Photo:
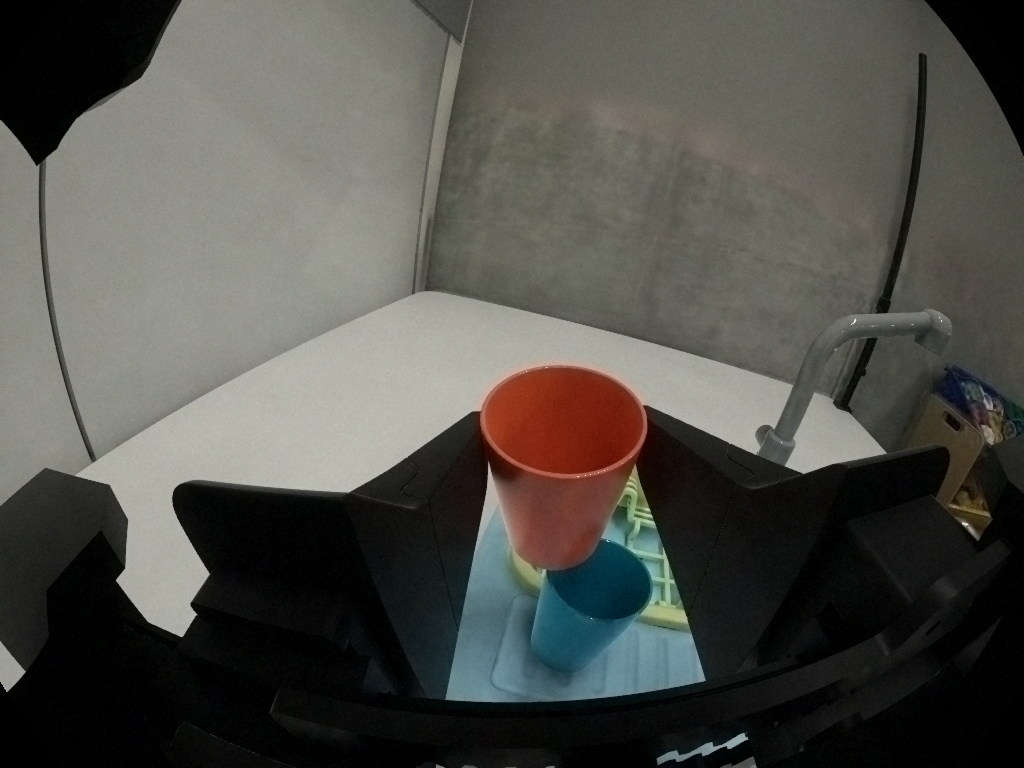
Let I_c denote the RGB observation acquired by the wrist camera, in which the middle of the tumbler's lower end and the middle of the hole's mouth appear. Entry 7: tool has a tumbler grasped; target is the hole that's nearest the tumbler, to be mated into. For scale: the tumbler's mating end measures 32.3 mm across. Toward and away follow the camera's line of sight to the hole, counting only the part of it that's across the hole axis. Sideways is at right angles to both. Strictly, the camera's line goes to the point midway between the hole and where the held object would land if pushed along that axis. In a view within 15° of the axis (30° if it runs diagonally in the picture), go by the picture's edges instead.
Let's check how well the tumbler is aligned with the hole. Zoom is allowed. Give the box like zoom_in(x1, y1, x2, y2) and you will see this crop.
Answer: zoom_in(320, 320, 680, 680)
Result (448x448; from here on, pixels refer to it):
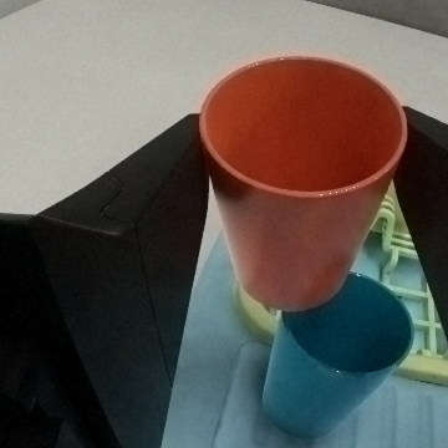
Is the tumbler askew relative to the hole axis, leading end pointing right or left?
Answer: Right
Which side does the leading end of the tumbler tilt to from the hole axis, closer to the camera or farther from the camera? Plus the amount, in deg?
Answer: 15 degrees farther
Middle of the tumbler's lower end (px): (291, 262)
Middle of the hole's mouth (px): (350, 318)
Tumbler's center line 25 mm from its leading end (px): (296, 205)
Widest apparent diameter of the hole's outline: 128 px
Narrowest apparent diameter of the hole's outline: 94 px
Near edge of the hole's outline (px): (332, 367)
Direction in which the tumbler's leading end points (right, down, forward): [0.03, 0.80, 0.60]
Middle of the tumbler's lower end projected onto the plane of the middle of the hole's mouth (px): (277, 301)
